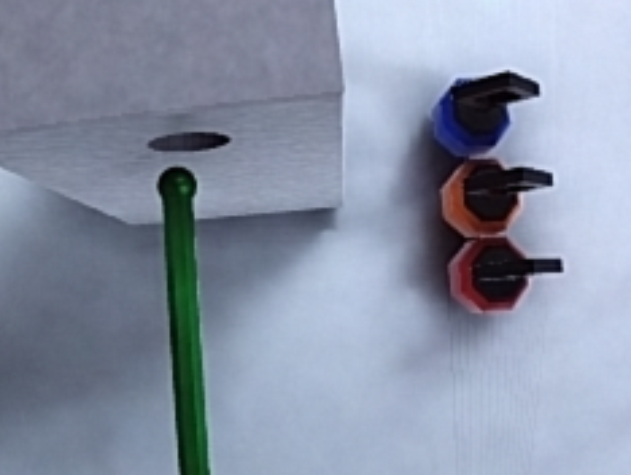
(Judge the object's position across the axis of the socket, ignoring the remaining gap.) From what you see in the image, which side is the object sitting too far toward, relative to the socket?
The left
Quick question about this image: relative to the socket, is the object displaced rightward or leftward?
It's displaced leftward.
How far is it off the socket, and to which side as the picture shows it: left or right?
2 mm to the left
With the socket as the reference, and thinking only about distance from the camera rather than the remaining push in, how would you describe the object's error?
Further from the camera than the target
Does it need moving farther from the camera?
No.
